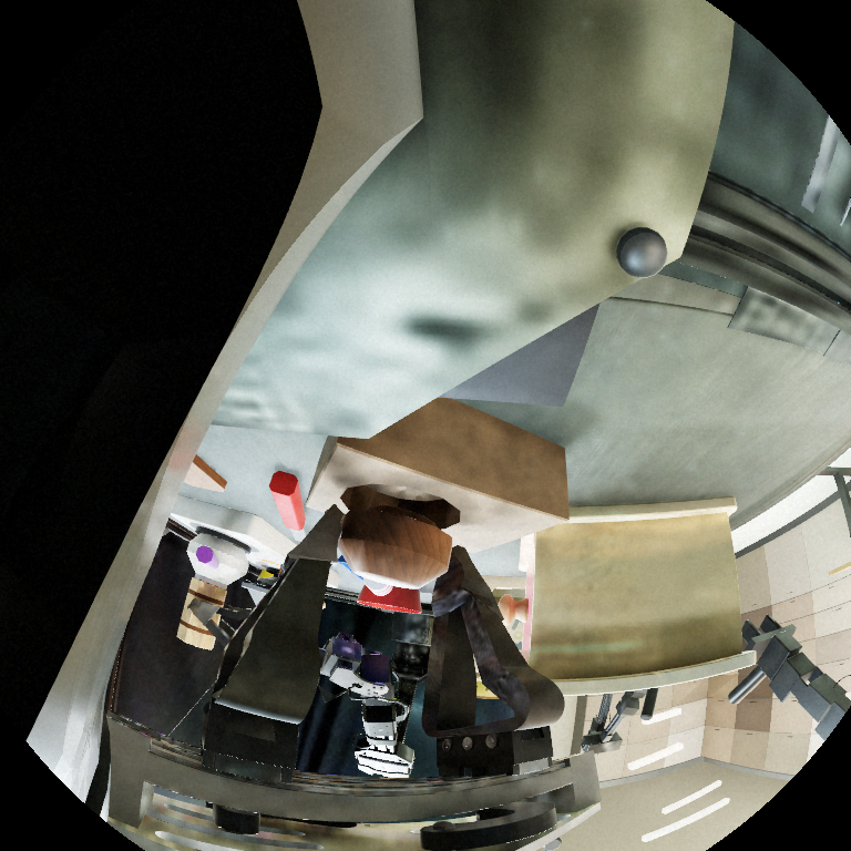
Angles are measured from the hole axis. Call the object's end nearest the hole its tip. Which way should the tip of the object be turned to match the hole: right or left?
Left
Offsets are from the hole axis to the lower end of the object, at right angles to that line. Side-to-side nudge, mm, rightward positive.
-0.8 mm
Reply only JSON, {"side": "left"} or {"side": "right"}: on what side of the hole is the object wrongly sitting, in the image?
{"side": "right"}
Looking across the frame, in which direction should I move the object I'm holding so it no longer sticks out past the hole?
To the left.
